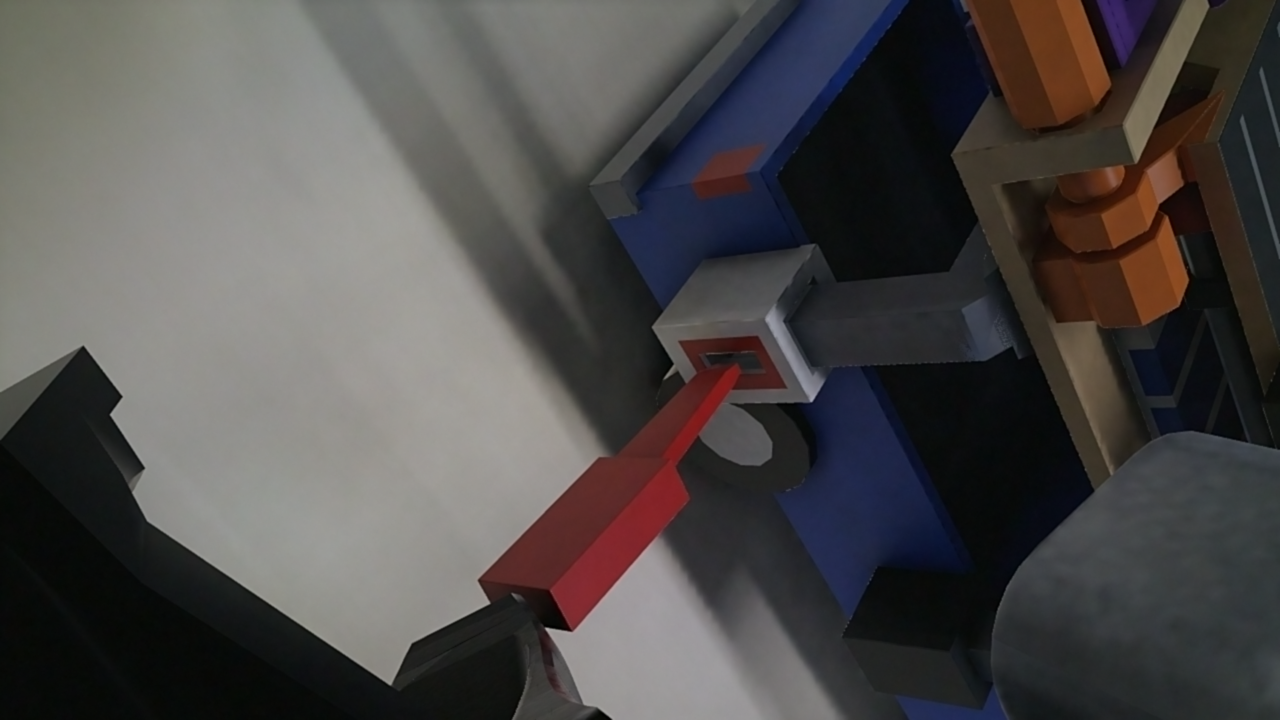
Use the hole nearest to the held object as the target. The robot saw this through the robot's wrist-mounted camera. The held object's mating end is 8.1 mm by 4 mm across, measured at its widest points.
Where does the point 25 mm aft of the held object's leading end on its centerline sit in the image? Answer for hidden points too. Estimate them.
(660, 438)
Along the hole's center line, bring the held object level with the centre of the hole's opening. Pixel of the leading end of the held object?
(731, 362)
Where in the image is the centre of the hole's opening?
(732, 364)
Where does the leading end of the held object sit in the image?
(728, 366)
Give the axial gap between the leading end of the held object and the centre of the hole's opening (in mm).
1
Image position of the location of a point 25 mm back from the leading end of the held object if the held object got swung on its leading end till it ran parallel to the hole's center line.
(667, 451)
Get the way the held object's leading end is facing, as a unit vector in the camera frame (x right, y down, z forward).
[0.56, -0.54, 0.63]
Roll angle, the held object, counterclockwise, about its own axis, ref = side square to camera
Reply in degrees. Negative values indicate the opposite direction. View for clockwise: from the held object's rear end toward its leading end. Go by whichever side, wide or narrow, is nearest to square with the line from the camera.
-32.6
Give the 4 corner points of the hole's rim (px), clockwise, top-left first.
(701, 356), (753, 353), (763, 372), (712, 374)
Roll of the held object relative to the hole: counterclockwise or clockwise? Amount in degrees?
0.1 degrees counterclockwise
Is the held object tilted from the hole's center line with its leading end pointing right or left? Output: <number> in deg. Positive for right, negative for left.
5.9
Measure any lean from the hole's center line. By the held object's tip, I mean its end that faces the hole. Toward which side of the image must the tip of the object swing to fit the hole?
Left
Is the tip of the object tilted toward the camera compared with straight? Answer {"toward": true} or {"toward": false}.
{"toward": false}
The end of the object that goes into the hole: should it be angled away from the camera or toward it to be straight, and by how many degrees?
Toward the camera, 4.9°
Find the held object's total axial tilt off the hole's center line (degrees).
7.6
